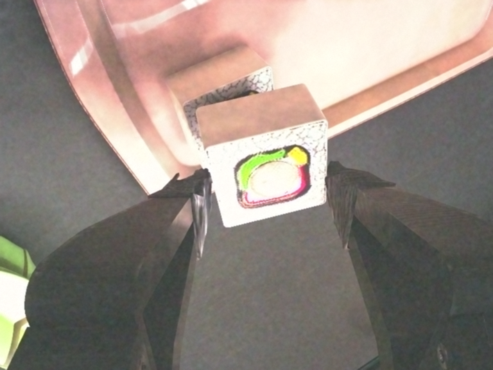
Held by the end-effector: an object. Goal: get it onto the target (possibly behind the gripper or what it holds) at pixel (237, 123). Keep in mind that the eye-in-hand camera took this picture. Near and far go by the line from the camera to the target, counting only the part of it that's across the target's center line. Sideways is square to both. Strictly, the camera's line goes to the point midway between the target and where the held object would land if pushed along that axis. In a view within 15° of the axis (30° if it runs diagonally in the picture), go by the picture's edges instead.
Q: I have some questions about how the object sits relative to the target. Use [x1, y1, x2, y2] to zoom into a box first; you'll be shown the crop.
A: [130, 0, 380, 250]
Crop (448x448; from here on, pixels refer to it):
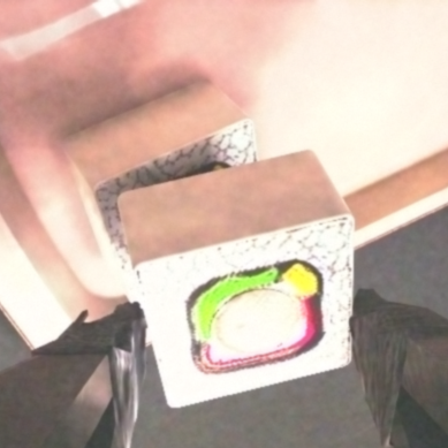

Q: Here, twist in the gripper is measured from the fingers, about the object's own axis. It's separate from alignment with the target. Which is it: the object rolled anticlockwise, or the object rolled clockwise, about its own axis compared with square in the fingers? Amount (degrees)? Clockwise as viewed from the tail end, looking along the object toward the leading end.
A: anticlockwise, 6 degrees

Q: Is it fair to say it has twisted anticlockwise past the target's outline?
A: No

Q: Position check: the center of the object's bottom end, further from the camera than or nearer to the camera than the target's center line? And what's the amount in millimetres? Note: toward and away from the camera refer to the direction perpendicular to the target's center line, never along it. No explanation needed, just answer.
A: nearer, 6.3 mm

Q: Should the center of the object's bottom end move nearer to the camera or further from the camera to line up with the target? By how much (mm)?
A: further, 6.3 mm

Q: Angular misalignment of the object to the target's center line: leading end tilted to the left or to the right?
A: right

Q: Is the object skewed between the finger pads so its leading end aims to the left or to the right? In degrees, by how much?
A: left, 11 degrees

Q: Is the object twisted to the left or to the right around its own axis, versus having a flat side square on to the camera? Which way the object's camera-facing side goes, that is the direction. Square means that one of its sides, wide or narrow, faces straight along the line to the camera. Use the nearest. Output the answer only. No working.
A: right

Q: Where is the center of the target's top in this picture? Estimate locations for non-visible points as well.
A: (191, 221)

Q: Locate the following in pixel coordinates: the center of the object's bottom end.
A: (226, 248)

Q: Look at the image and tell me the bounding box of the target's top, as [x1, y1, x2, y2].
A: [90, 115, 274, 315]

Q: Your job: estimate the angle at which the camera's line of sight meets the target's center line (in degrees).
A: 42 degrees

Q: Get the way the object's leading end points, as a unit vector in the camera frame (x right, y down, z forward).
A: [-0.21, -0.69, 0.69]

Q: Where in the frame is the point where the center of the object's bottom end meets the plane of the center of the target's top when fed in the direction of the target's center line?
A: (185, 198)

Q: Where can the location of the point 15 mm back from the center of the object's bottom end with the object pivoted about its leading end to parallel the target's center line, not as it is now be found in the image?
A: (263, 293)
